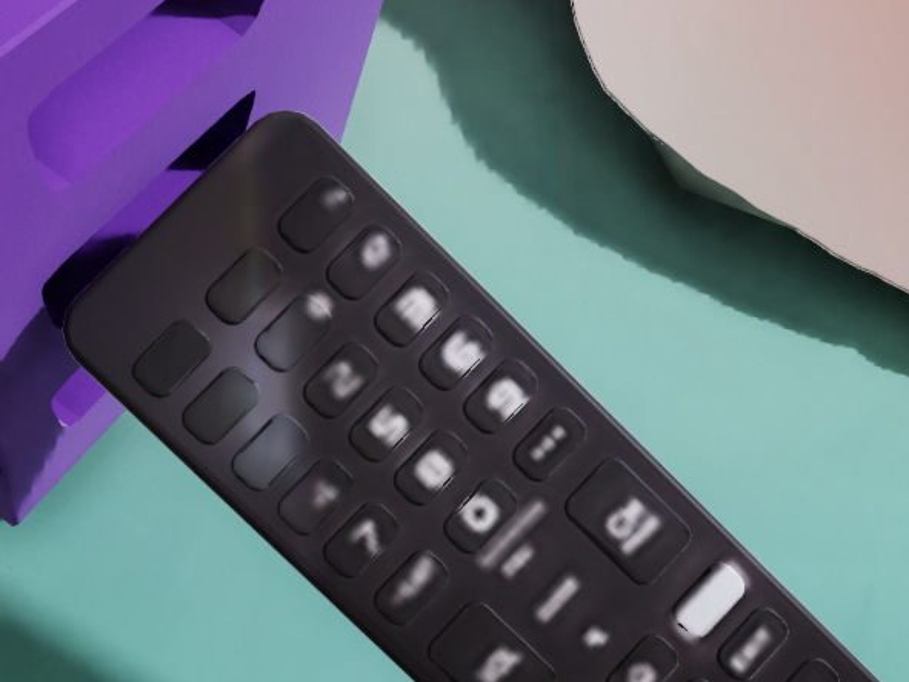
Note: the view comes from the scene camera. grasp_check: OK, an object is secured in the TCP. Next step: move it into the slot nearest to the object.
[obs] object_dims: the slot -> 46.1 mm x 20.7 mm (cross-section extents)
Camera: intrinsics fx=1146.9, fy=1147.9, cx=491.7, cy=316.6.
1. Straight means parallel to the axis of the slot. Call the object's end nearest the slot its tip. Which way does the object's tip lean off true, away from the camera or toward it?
Toward
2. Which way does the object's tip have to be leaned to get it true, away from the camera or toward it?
Away
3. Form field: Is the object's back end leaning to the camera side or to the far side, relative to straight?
The back end leans 8° to the far side.
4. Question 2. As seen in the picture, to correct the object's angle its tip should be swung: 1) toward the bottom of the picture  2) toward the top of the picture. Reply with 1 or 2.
1
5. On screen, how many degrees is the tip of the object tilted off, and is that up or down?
9°, up
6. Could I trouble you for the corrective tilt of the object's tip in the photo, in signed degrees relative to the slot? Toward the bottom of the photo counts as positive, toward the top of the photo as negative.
+9°
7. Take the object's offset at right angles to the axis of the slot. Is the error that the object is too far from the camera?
No
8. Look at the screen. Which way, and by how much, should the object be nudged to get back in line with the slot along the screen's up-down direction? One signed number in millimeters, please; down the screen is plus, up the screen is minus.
+2 mm
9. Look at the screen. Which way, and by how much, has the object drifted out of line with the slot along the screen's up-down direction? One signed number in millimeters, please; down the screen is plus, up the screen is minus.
-2 mm
